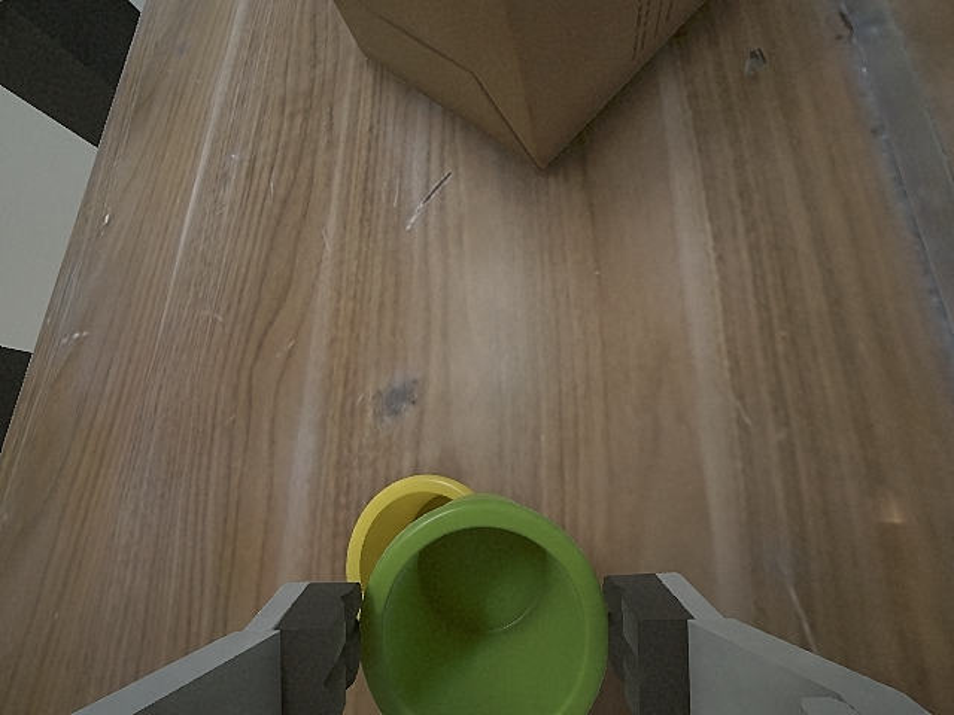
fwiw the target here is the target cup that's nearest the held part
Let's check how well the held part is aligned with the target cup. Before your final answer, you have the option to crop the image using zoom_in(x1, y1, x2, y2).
zoom_in(270, 305, 680, 715)
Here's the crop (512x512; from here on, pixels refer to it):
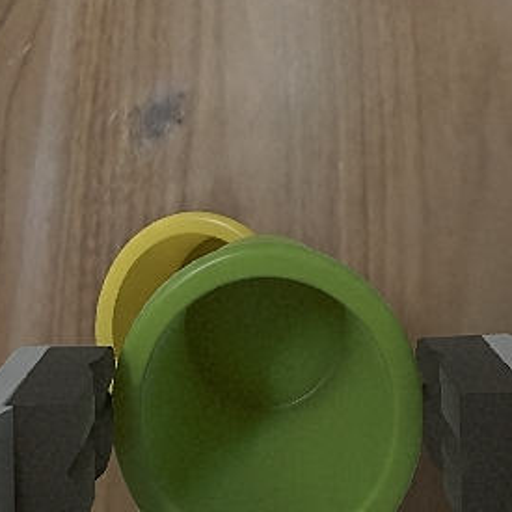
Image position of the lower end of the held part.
(265, 320)
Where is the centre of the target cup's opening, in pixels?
(189, 325)
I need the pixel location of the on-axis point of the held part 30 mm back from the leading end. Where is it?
(266, 389)
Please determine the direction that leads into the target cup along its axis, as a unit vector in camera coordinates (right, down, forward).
[0.26, 0.25, 0.93]
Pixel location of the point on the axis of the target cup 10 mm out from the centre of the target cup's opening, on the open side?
(173, 335)
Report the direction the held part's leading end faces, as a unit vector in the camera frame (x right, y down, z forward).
[0.01, 0.11, 0.99]
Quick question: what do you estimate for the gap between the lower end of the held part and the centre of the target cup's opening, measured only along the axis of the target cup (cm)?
0.59 cm
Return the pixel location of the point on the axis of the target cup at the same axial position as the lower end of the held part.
(180, 331)
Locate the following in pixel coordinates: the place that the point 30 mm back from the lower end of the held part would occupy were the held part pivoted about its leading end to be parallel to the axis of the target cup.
(224, 359)
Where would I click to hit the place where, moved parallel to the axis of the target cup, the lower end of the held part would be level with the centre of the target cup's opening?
(271, 314)
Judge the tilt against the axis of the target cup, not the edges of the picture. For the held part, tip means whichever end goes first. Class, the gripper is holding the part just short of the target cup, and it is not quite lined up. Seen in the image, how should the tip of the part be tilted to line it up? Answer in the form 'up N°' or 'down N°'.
down 9°
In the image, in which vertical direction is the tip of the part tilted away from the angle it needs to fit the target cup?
Up
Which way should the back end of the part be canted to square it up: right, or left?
It should be canted left.
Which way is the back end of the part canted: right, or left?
It's canted right.
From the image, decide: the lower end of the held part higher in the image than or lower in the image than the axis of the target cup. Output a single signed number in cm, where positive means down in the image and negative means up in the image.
-0.36
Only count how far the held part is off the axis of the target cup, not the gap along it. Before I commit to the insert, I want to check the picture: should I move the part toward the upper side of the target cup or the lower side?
Move it toward the lower side in the picture.
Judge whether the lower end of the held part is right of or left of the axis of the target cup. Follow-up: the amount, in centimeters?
right, 2.13 cm
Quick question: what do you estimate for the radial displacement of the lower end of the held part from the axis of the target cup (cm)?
2.16 cm
